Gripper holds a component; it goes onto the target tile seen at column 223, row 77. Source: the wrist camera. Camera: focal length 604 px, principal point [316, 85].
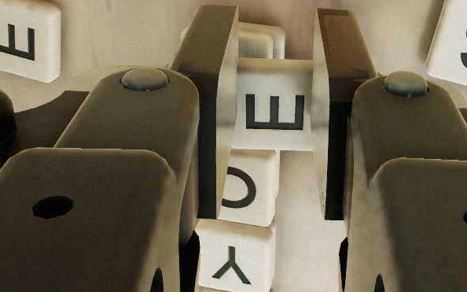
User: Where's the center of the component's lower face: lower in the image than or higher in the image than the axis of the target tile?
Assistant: lower

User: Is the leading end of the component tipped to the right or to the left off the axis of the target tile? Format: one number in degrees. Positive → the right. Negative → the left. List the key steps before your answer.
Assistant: Leading end at [276, 100]
10 mm back along its center line: [274, 129]
If it were straight, that would be at [263, 124]
The difference has a component of 10.8 px to the right
At about 5.29 px/mm, that's 10.8 / 5.29 = 2.0 mm
Its rear end leans asin(2.0 / 10) = 12° that way, so its leading end points to the left
=> -12

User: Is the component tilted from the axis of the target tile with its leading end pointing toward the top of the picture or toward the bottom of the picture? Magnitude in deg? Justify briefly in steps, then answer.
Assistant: Leading end at [276, 100]
10 mm back along its center line: [274, 129]
If it were straight, that would be at [263, 124]
The difference has a component of 4.7 px toward the bottom of the picture
At about 4.77 px/mm, that's 4.7 / 4.77 = 1.0 mm
Its rear end leans asin(1.0 / 10) = 6° that way, so its leading end points toward the top of the picture
=> up, 6 degrees

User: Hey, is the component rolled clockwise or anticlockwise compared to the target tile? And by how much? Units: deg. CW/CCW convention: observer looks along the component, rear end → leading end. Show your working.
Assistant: Across its leading end, its midline runs from [228, 98] to [324, 101]
Matched to the target tile, that would run from [228, 98] to [324, 101]
So it's rolled about 0°
=> 0 degrees

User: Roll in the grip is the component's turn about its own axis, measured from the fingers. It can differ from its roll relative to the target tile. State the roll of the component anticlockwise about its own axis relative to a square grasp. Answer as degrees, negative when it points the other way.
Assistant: +1
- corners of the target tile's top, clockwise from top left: [178, 29], [268, 40], [266, 123], [182, 111]
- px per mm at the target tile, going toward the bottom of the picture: 4.4
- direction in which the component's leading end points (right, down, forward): [-0.02, -0.51, 0.86]
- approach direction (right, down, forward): [0.18, -0.41, 0.89]
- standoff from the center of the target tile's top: 5.8 mm
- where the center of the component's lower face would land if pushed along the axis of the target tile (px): [283, 88]
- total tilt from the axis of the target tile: 13 degrees
